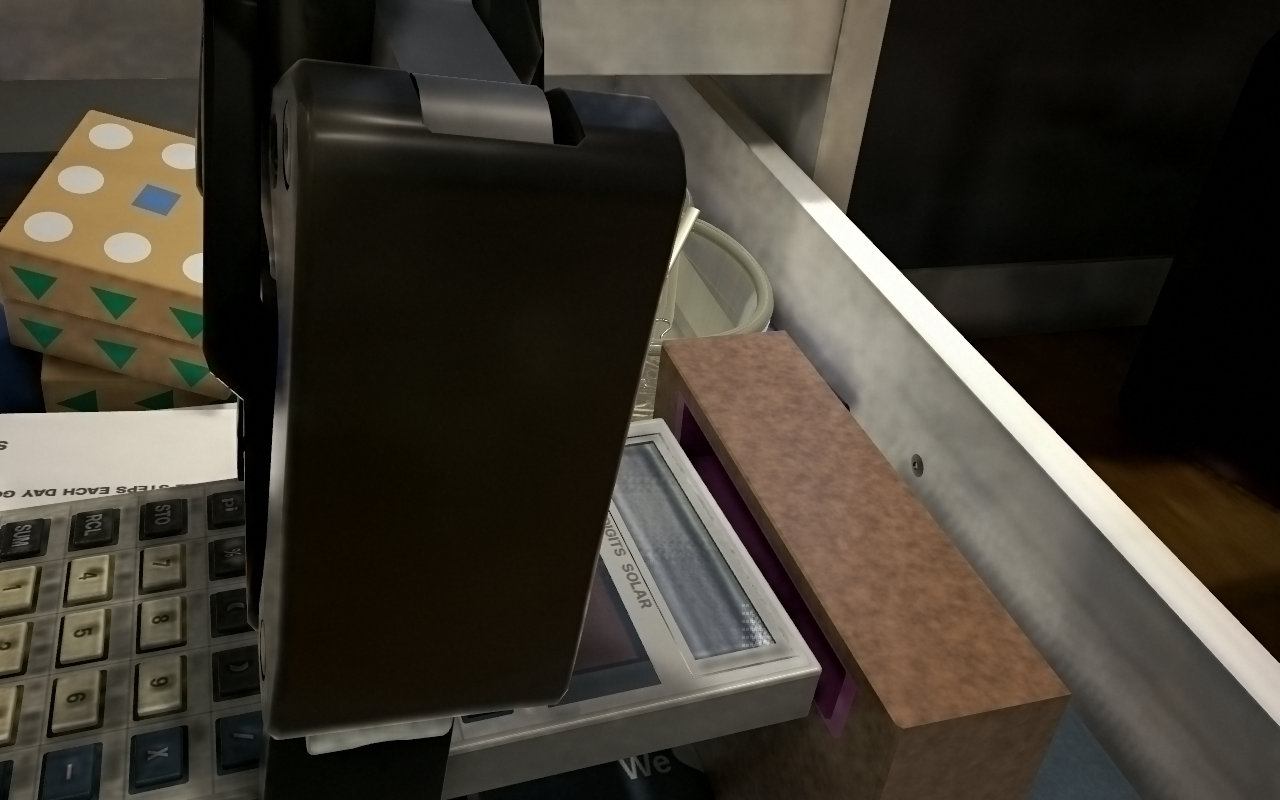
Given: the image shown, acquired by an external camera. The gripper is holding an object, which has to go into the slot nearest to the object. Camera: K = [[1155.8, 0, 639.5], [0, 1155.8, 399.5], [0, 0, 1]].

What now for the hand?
Turn the object 2.9° clockwise, as seen from its tail end. Then slide it straight in.
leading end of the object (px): [729, 549]
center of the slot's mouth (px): [748, 545]
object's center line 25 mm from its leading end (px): [589, 575]
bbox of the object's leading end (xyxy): [659, 417, 823, 720]
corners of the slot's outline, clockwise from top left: [684, 402], [845, 671], [830, 727], [677, 453]
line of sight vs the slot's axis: 67.9°
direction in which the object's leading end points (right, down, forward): [0.95, -0.13, 0.30]
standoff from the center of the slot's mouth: 3.7 mm
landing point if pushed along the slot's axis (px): [748, 547]
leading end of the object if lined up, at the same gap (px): [728, 548]
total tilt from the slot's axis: 2.0°
